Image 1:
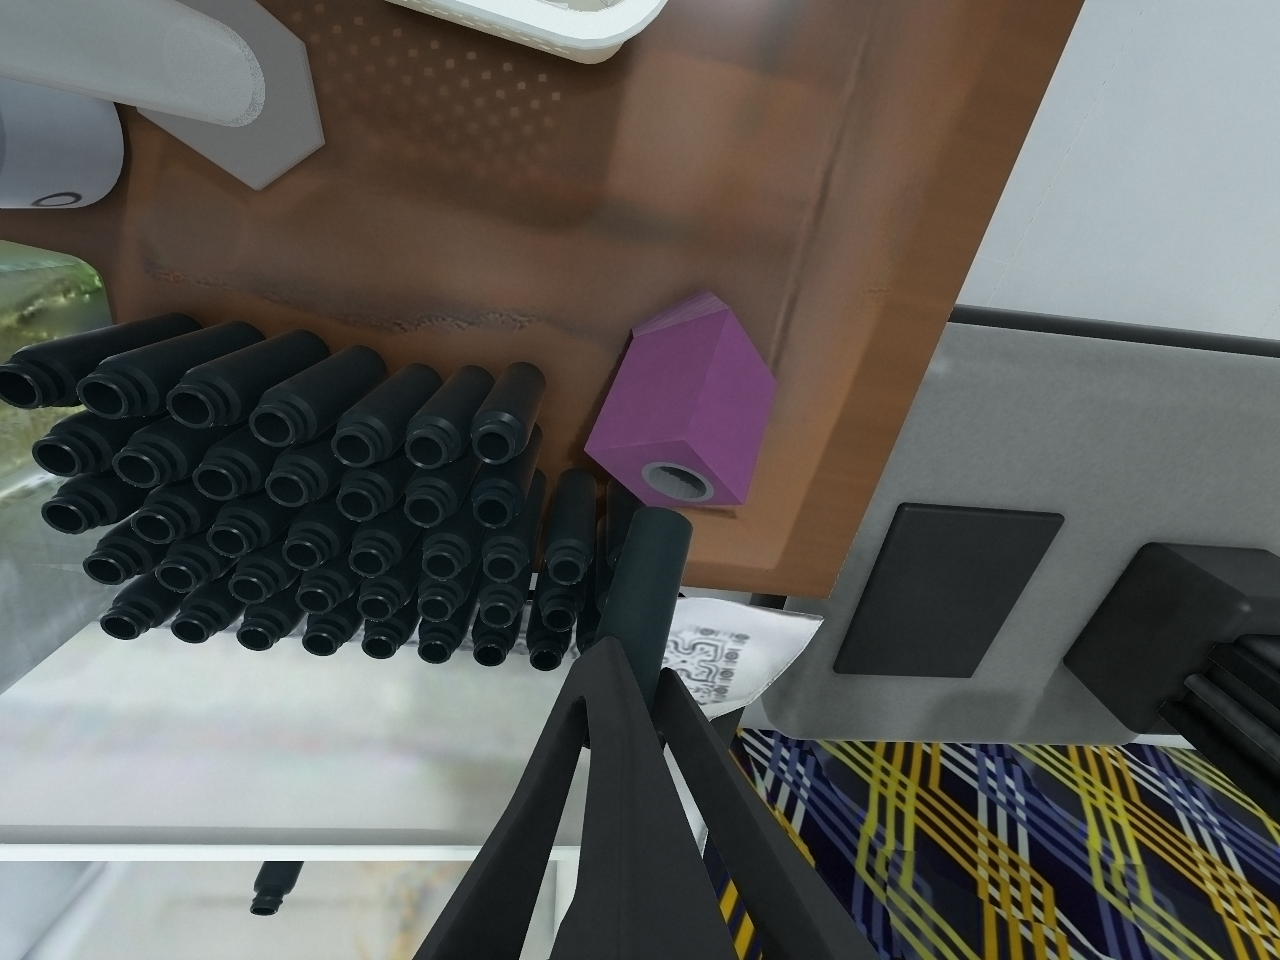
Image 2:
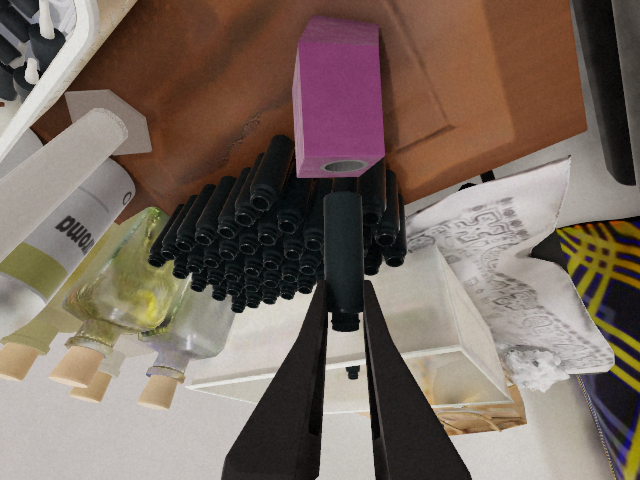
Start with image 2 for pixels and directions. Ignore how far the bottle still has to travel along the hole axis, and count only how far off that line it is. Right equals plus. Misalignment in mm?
-1.6 mm
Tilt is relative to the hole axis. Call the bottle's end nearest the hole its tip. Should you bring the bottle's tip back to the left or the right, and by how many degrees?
The left, 1.8°
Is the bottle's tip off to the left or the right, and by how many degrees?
The right, 1.8°
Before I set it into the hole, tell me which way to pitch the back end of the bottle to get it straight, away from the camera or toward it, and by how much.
Away from the camera by 8.0°
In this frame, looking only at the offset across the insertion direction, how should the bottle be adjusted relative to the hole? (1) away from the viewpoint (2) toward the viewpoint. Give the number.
1
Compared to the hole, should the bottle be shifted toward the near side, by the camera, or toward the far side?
Toward the far side, 2.2 mm.
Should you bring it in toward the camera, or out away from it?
Out away from it
